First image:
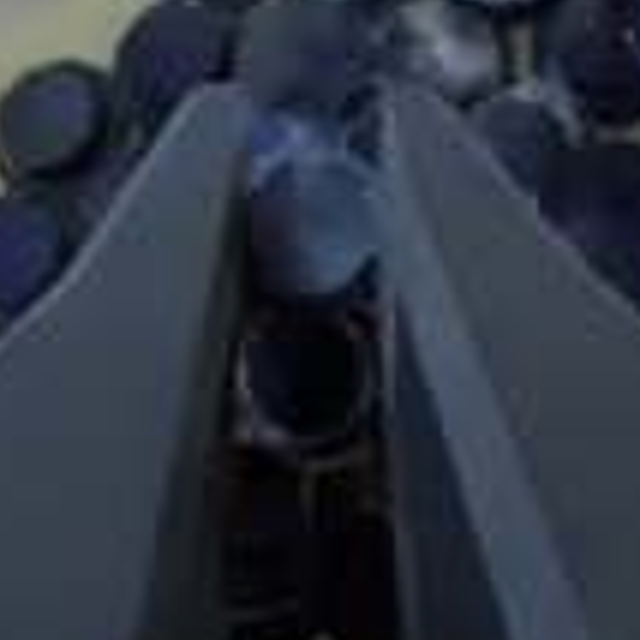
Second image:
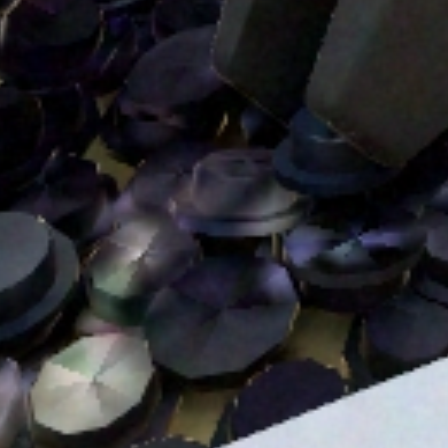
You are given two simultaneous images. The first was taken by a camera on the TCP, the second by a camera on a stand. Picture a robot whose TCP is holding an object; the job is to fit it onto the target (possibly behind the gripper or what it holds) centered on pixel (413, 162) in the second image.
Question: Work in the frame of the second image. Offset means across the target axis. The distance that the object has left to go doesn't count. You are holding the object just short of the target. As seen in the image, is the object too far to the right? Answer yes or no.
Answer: No
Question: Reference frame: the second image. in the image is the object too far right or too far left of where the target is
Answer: too far left
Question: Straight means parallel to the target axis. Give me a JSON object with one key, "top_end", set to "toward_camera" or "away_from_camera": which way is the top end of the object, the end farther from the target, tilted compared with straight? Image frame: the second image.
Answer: {"top_end": "away_from_camera"}
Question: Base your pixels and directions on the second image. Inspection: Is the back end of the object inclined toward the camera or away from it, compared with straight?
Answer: The back end is inclined 17° away from the camera.
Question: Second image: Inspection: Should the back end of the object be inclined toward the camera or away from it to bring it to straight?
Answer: The back end should be inclined 17° toward the camera.
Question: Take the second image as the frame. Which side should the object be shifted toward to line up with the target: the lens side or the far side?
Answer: the far side
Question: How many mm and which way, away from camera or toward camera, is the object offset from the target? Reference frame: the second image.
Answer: 5.3 mm toward the camera.
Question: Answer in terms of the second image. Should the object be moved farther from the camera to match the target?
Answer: Yes
